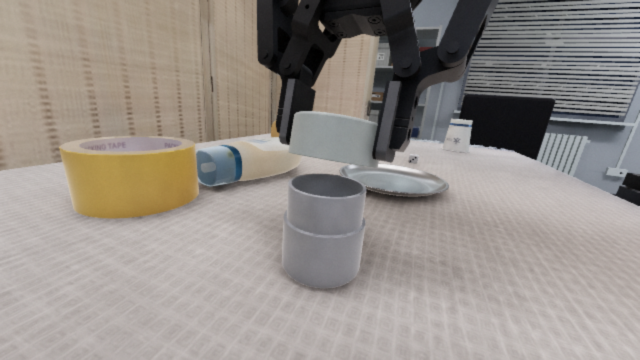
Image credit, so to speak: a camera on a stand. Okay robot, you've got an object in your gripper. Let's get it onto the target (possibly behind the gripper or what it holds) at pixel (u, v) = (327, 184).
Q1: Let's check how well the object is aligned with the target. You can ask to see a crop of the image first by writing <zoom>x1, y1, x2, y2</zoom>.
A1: <zoom>250, 70, 400, 220</zoom>
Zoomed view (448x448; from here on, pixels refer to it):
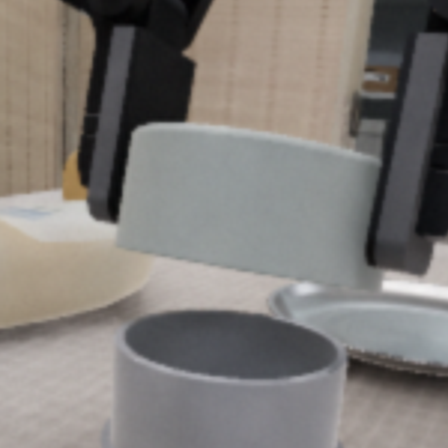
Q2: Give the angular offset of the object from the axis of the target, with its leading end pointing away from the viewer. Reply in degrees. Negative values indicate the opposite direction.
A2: -11.2
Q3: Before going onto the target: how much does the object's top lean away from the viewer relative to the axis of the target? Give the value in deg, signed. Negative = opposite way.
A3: 11.2
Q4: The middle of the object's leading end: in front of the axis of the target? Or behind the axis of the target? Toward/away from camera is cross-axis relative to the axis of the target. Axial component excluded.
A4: Behind
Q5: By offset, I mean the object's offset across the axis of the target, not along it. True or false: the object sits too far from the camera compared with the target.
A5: True
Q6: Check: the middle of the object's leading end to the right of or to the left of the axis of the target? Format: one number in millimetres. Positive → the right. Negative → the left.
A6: 2
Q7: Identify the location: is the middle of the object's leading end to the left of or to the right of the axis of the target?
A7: Right
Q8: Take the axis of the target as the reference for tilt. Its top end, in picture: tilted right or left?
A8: right
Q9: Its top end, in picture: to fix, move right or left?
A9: left
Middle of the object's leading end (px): (246, 269)
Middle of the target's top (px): (230, 340)
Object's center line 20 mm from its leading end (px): (265, 165)
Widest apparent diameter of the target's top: 236 px
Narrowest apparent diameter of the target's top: 72 px
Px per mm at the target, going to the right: 5.2
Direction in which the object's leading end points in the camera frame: [-0.17, 0.98, 0.10]
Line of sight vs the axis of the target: 72.3°
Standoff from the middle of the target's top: 13 mm
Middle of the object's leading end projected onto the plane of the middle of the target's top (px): (240, 335)
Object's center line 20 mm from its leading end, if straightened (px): (256, 164)
